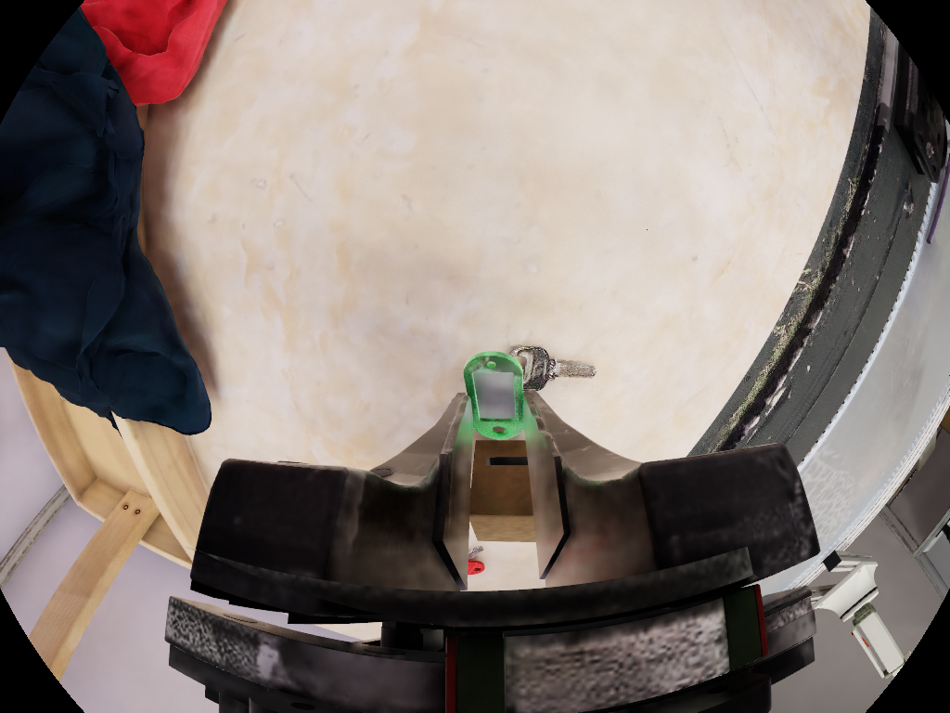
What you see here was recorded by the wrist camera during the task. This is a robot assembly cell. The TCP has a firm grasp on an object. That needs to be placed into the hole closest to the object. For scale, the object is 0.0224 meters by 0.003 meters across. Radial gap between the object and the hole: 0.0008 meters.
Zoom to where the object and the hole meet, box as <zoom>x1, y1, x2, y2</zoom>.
<zoom>400, 290, 590, 480</zoom>
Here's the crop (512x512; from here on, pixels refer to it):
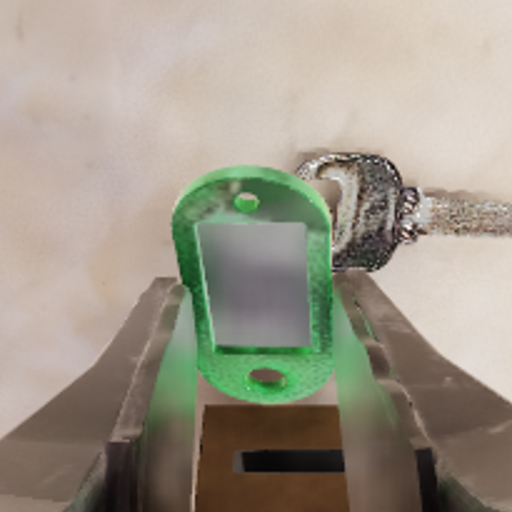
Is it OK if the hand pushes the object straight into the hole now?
No. Swing the object's rear end 4° towards the camera, pivoting on its leading end. Shift the object 6 mm right and 4 mm towards the camera. Then slide it straight in.
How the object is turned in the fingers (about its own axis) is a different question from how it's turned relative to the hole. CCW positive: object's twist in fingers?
-7°
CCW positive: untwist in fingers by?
+7°
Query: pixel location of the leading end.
[268, 398]
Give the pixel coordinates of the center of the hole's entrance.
[307, 461]
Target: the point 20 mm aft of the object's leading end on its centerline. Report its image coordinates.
[260, 318]
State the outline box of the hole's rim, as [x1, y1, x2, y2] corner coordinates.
[239, 449, 376, 472]
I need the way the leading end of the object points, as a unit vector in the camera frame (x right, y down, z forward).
[0.11, 0.76, 0.64]
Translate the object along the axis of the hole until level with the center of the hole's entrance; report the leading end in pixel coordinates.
[274, 446]
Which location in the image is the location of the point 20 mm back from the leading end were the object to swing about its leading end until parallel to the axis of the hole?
[260, 326]
